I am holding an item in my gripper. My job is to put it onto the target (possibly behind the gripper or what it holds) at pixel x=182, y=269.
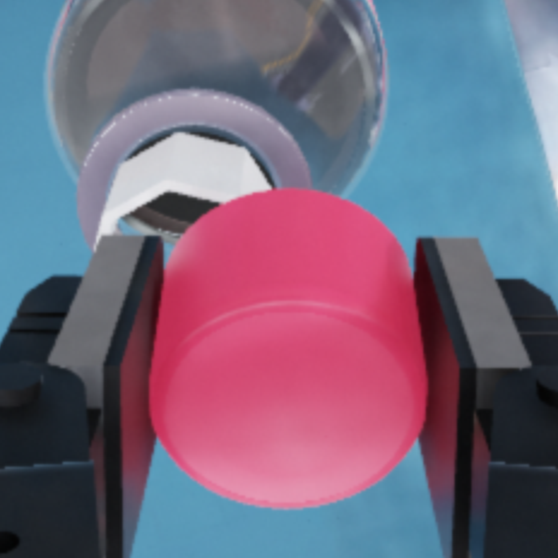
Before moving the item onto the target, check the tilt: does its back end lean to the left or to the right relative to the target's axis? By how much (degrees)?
2° right
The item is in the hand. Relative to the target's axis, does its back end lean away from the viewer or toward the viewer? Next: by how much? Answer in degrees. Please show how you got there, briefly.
If it were straight, the item would be seen about 27° from end-on
It's seen about 37° from end-on
Its back end leans 37 - 27 = 10° away from the viewer, so its leading end points toward the viewer
Answer: 10° away
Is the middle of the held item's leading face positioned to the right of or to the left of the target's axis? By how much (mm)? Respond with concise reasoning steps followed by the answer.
Leading end at [288, 295], target at [182, 269]
Gap along the axis ≈ 12.5 mm
Pushed straight on, it lands at [289, 251]
Its miss has a component of 103.7 px to the right
Scale that way ≈ 7.79 px/mm
Offset = 103.7 / 7.79 = 13.3 mm
Answer: 13.3 mm right
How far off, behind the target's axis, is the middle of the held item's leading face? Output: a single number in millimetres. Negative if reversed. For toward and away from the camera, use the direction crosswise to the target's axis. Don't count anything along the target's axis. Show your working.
Leading end at [288, 295], target at [182, 269]
Gap along the axis ≈ 12.5 mm
Pushed straight on, it lands at [289, 251]
Its miss has a component of 28.5 px toward the viewer
Scale that way ≈ 7.12 px/mm
Offset = 28.5 / 7.12 = 4.0 mm
Answer: -4.0
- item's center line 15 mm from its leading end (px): [288, 378]
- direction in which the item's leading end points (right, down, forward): [-0.03, -0.45, 0.89]
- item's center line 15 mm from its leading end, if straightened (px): [286, 358]
